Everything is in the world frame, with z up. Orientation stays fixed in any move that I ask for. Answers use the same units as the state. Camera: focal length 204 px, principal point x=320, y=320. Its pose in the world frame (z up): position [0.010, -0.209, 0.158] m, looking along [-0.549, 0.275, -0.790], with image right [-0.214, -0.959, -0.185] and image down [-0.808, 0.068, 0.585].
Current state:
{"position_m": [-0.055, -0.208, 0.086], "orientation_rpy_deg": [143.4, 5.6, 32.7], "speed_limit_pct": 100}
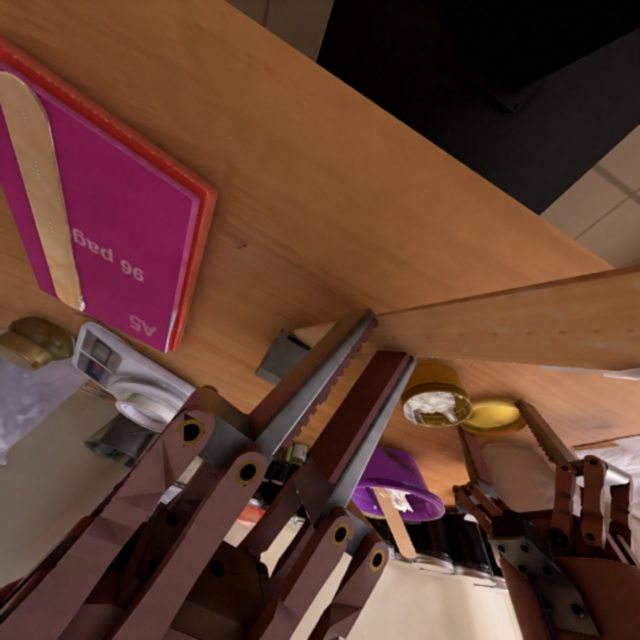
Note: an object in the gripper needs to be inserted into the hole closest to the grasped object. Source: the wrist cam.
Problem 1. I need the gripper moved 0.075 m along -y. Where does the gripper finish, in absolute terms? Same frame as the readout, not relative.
[-0.055, -0.283, 0.086]
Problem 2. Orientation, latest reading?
[143.4, 5.6, 32.7]
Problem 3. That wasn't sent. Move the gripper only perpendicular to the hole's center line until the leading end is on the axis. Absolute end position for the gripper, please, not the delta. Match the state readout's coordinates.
[-0.057, -0.208, 0.089]
